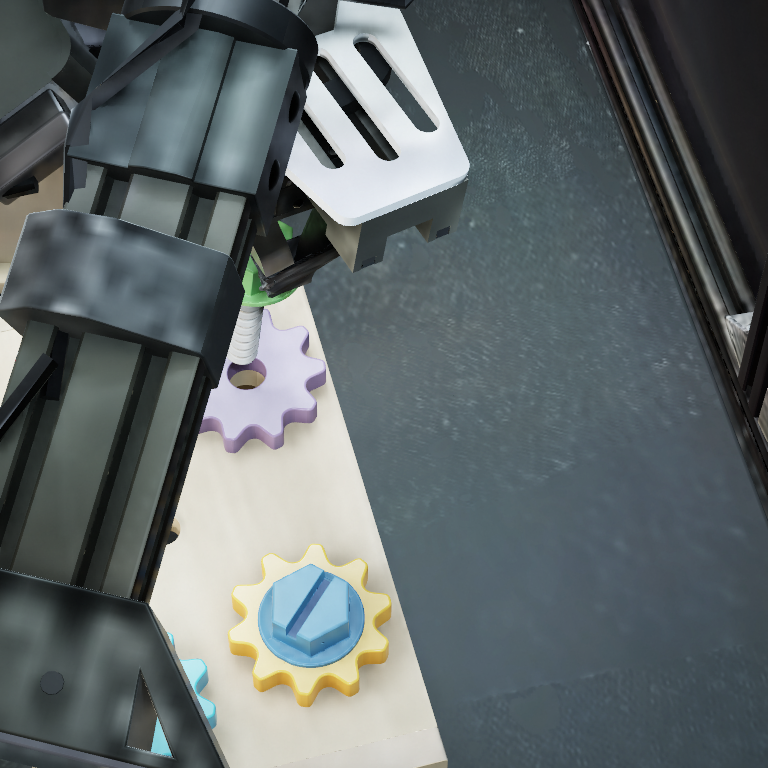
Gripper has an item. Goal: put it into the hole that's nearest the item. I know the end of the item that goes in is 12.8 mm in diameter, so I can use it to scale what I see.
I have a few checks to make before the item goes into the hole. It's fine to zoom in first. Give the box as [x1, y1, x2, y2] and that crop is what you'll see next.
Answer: [150, 250, 320, 420]
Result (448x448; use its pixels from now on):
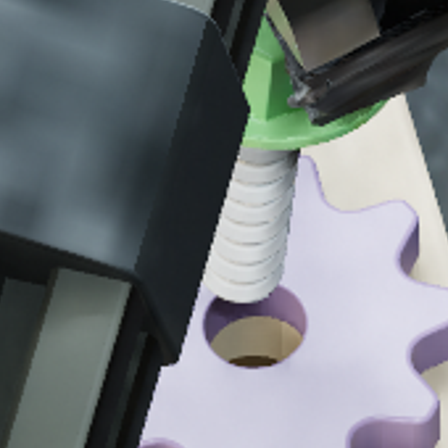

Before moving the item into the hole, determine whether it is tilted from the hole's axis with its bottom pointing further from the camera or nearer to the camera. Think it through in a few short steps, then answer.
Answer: Bottom at [236, 270]
30 mm back along its center line: [255, 123]
If it were straight, that would be at [225, 139]
The difference has a component of 15.4 px further from the camera
At about 6.68 px/mm, that's 15.4 / 6.68 = 2.3 mm
Its back end leans asin(2.3 / 30) = 4° that way, so its bottom points nearer to the camera
=> Nearer

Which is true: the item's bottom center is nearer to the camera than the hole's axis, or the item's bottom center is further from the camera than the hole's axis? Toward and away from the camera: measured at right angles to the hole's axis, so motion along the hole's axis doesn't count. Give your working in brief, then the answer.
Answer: Bottom at [236, 270], hole at [255, 324]
Gap along the axis ≈ 7.2 mm
Pushed straight in, it lands at [239, 301]
Its miss has a component of 24.2 px further from the camera
Scale that way ≈ 6.55 px/mm
Offset = 24.2 / 6.55 = 3.7 mm
=> Further

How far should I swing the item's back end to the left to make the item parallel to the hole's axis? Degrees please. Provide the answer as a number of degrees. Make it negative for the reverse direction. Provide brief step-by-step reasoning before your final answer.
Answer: Bottom at [236, 270]
30 mm back along its center line: [255, 123]
If it were straight, that would be at [225, 139]
The difference has a component of 30.9 px to the right
At about 8.08 px/mm, that's 30.9 / 8.08 = 3.8 mm
Its back end leans asin(3.8 / 30) = 7° that way, so its bottom points to the left
=> 7
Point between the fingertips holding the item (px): [274, 24]
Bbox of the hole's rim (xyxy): [204, 281, 305, 367]
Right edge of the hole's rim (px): [306, 319]
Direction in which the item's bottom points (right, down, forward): [-0.12, 0.60, 0.79]
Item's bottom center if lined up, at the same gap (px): [252, 293]
